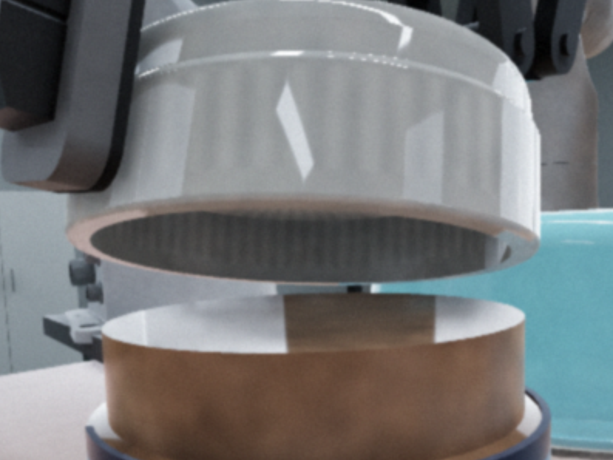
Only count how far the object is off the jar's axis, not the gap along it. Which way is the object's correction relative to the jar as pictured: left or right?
Right

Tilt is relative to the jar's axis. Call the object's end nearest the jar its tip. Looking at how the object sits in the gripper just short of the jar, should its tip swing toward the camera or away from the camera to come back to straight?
Its tip should swing 12° away from the camera.

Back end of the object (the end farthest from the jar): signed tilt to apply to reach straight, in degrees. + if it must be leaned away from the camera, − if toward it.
-12°

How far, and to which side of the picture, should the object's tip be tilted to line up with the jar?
4° to the right

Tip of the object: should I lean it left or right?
Right.

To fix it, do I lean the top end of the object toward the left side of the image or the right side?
Left side
